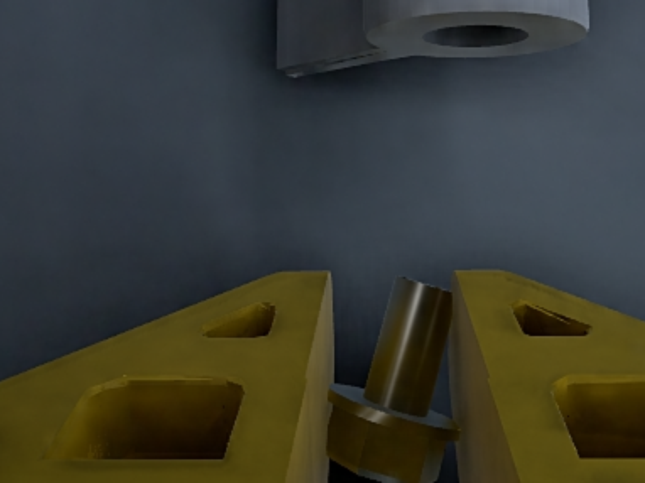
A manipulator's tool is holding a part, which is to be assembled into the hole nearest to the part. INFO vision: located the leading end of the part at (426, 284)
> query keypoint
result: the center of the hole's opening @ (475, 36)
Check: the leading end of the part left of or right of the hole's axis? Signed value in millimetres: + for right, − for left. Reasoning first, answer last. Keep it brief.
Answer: Leading end at (426, 284), hole at (475, 36)
Gap along the axis ≈ 21.7 mm
Pushed straight in, it lands at (423, 53)
Its miss has a component of 52.2 px left
Scale that way ≈ 10.71 px/mm
Offset = 52.2 / 10.71 = 4.9 mm
So: -4.9
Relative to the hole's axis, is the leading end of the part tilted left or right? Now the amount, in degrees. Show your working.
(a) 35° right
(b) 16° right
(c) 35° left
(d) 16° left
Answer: Leading end at (426, 284)
10 mm back along its center line: (397, 394)
If it were straight, that would be at (428, 399)
The difference has a component of 30.5 px left
At about 11.11 px/mm, that's 30.5 / 11.11 = 2.7 mm
Its back end leans asin(2.7 / 10) = 16° that way, so its leading end points right
So: b
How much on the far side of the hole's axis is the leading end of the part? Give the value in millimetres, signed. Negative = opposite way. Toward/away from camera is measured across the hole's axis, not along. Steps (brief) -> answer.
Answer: Leading end at (426, 284), hole at (475, 36)
Gap along the axis ≈ 21.7 mm
Pushed straight in, it lands at (423, 53)
Its miss has a component of 16.2 px farther from the camera
Scale that way ≈ 2.15 px/mm
Offset = 16.2 / 2.15 = 7.5 mm
So: +7.5
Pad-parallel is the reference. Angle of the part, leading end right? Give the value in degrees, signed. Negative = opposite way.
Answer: +16
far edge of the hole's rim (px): (474, 47)
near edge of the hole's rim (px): (476, 24)
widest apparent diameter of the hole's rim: 106 px
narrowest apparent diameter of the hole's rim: 22 px
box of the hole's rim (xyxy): [422, 25, 528, 47]
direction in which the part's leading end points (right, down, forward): [0.28, -0.93, 0.22]
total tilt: 16°
